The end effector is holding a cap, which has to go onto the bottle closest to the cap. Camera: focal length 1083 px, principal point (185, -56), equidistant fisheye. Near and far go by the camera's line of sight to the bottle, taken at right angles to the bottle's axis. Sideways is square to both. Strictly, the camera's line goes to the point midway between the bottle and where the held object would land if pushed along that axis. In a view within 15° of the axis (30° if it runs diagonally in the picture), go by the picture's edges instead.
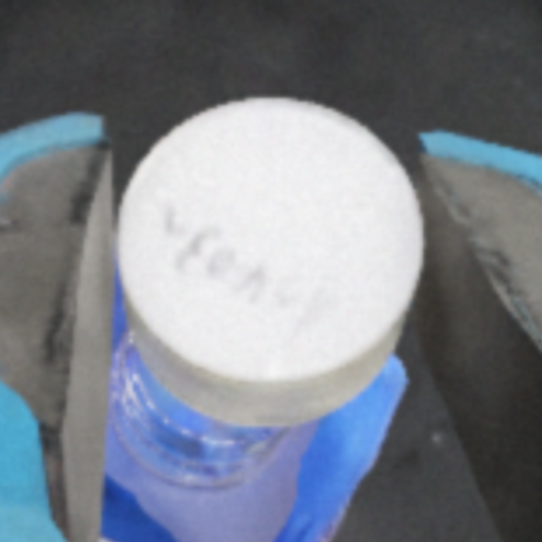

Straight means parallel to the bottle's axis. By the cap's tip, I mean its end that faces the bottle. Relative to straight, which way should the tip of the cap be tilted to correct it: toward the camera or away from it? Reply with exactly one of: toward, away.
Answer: toward
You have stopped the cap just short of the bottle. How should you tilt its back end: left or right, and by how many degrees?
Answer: Right, 8°
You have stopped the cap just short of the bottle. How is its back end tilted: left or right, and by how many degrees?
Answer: Left, 8°
